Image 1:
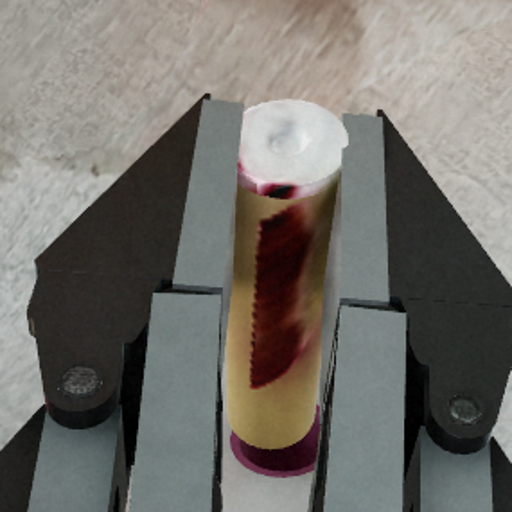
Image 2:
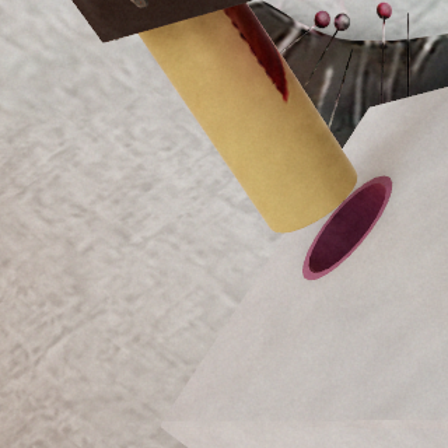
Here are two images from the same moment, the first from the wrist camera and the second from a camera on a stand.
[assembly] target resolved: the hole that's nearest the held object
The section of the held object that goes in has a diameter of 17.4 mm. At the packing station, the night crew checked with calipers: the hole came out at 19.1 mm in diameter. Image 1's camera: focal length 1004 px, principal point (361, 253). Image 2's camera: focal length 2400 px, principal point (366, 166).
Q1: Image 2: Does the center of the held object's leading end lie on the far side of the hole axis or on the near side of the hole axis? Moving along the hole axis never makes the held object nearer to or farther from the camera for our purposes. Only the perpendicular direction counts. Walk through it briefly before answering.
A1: Image 2: leading end at (314, 201), hole at (347, 227)
Image 1: leading end at (271, 411), hole at (285, 436)
Let g be the gap along the axis, d the offset away from image 2's camera, and s the offset downward in image 2
s ≈ 0.1 mm
In image 2 it looks 7.0 mm out along the axis: 0.95 g + 0.31 d = 7.0
In image 1 it looks -2.6 mm across the axis (right is positive): 0.85 d - 0.53 s = -2.6
Solving: g = 8.3 mm, d = -3.0 mm
So: Near side
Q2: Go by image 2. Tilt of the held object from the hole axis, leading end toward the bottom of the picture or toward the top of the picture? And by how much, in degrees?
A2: 16° down
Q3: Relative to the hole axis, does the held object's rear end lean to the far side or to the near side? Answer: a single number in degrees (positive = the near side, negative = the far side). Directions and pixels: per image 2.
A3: +5
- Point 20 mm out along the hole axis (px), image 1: (282, 358)
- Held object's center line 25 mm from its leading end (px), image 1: (275, 334)
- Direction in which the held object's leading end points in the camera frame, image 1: [-0.10, 0.66, 0.75]
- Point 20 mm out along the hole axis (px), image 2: (258, 154)
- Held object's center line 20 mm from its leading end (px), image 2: (250, 106)
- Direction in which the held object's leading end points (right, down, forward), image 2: [0.51, 0.78, 0.37]
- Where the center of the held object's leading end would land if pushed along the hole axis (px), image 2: (350, 231)
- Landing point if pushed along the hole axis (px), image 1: (272, 442)
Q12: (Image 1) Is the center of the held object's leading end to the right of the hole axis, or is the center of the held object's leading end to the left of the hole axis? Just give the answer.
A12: Left
